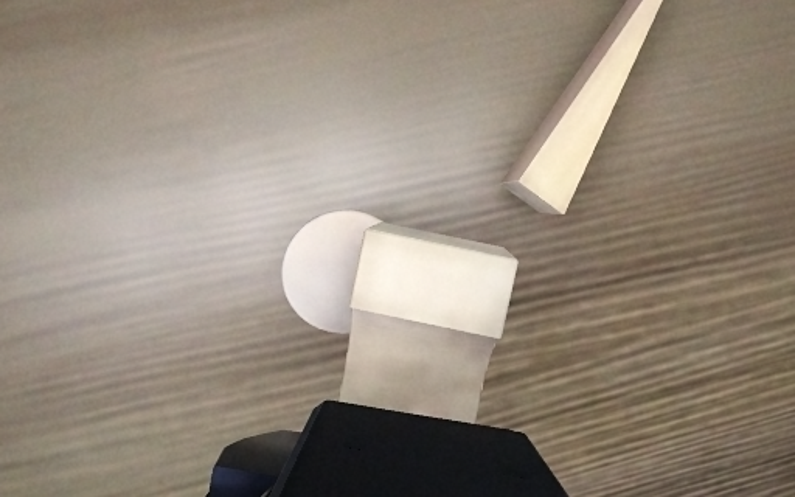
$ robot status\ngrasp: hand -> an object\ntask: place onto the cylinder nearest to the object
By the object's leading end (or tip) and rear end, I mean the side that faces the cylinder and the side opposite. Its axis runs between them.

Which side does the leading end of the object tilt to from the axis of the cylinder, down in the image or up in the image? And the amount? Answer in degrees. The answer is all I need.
0°
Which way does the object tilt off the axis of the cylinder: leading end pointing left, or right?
right
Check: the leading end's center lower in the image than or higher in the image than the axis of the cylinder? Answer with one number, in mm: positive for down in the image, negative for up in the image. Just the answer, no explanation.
+21.1
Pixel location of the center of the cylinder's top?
[345, 272]
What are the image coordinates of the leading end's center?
[414, 366]
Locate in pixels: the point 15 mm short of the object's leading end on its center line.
[411, 384]
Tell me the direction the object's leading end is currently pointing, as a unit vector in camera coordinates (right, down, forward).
[0.07, -0.07, 1.00]
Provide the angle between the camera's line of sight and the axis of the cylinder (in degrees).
6°
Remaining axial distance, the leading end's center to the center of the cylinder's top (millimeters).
Unclear when looking along the axis: probably 0 to 14 mm. A side view would settle it.
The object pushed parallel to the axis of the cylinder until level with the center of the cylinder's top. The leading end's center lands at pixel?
[412, 360]
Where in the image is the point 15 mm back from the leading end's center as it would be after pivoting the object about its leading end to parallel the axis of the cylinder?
[421, 384]
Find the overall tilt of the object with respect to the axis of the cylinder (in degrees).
7°
